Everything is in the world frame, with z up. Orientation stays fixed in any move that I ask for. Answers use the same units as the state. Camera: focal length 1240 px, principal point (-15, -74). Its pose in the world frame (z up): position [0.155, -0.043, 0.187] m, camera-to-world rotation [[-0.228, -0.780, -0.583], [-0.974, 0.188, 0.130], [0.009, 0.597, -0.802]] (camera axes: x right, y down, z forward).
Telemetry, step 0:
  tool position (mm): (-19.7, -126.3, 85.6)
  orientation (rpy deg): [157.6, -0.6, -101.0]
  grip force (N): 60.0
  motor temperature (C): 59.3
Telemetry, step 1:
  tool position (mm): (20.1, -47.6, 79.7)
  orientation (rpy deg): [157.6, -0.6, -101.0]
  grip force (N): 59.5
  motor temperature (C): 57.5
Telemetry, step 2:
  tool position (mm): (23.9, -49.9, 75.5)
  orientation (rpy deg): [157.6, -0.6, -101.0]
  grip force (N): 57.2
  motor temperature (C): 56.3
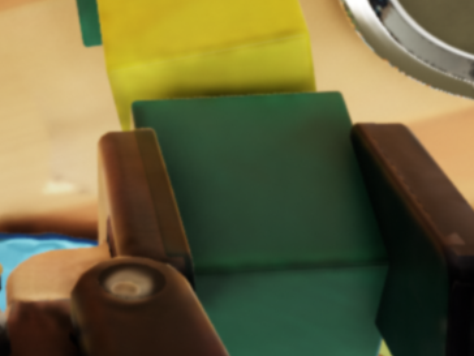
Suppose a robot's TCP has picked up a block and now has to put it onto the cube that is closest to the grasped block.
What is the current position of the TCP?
(23.9, -49.9, 75.5)

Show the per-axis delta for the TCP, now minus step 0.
(43.6, 76.4, -10.1)

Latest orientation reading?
[157.6, -0.6, -101.0]

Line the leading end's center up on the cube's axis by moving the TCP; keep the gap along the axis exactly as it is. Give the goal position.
(26.6, -50.0, 75.5)
